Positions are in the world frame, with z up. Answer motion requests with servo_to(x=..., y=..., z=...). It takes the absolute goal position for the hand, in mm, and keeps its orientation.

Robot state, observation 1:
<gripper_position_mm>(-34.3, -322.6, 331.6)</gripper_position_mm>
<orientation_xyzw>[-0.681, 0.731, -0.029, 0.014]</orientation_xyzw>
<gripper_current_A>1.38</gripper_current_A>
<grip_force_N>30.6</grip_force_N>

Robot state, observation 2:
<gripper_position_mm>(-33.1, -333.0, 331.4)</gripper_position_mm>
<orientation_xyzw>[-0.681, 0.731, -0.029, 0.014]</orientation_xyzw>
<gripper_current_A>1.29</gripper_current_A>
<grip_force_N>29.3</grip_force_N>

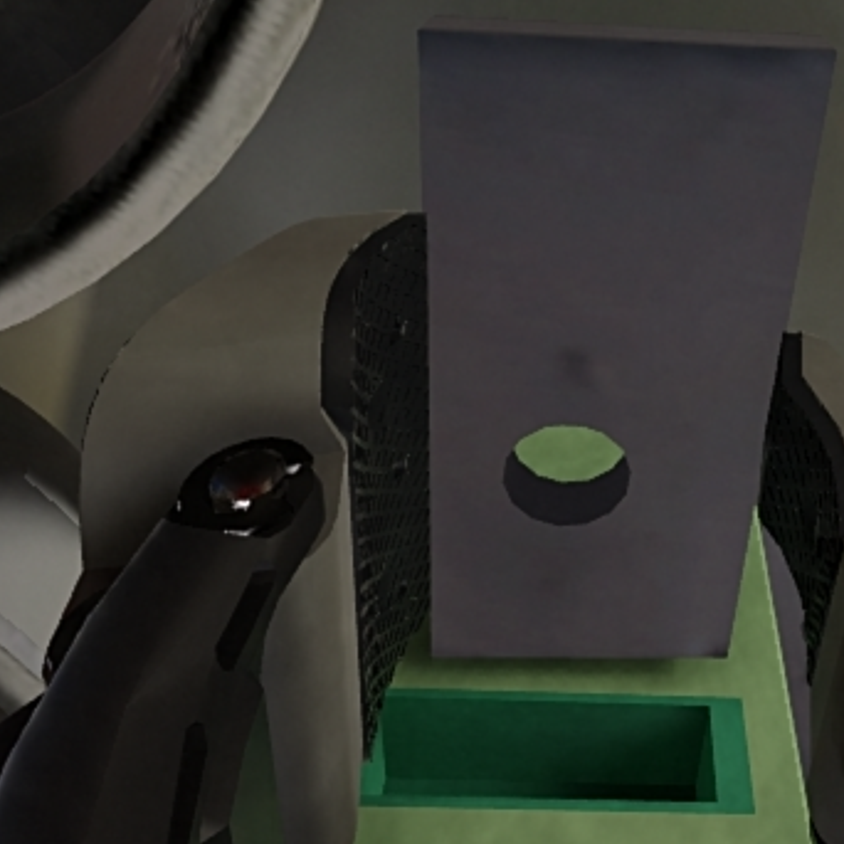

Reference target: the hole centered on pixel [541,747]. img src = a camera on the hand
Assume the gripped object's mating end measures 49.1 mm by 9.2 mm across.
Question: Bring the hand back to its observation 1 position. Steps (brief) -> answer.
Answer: Now at (-33.1, -333.0, 331.4)
Move by (-1.2, 10.4, 0.2)
x: -33.1 - 1.2 = -34.3
y: -333.0 + 10.4 = -322.6
z: 331.4 + 0.2 = 331.6
=> servo_to(x=-34.3, y=-322.6, z=331.6)

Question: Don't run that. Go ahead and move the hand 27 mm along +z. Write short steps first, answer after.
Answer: Now at (-33.1, -333.0, 331.4)
Move by (0.0, 0.0, 27.0)
x: -33.1 + 0.0 = -33.1
y: -333.0 + 0.0 = -333.0
z: 331.4 + 27.0 = 358.4
=> servo_to(x=-33.1, y=-333.0, z=358.4)
